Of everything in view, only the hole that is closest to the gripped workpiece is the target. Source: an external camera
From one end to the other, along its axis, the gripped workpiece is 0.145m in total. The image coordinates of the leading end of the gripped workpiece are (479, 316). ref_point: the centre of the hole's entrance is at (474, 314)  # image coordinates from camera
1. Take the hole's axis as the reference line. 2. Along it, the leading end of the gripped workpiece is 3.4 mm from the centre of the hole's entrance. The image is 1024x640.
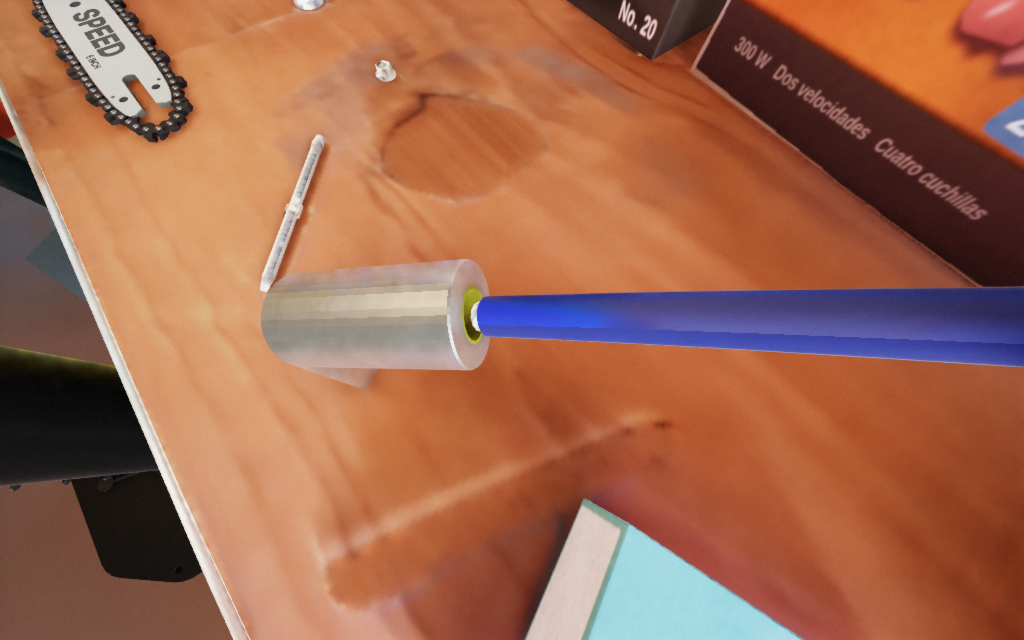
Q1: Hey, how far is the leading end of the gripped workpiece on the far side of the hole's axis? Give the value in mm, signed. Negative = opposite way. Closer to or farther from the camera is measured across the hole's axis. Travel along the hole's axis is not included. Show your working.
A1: Leading end at (479, 316), hole at (474, 314)
Gap along the axis ≈ 3.4 mm
Pushed straight in, it lands at (465, 316)
Its miss has a component of 8.7 px closer to the camera
Scale that way ≈ 1.59 px/mm
Offset = 8.7 / 1.59 = 5.5 mm
=> -5.5
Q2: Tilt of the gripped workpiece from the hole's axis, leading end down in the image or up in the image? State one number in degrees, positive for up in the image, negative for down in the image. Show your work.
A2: Leading end at (479, 316)
50 mm back along its center line: (742, 321)
If it were straight, that would be at (723, 309)
The difference has a component of 11.1 px down in the image
At about 5.73 px/mm, that's 11.1 / 5.73 = 1.9 mm
Its rear end leans asin(1.9 / 50) = 2° that way, so its leading end points up in the image
=> 2
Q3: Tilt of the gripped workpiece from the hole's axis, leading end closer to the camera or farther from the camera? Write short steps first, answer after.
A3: If it were straight, the gripped workpiece would be seen about 69° from end-on
It's seen about 55° from end-on
Its rear end leans 69 - 55 = 14° closer to the camera, so its leading end points farther from the camera
=> farther
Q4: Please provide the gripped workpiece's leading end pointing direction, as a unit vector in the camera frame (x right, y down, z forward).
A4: [-0.88, -0.02, 0.48]
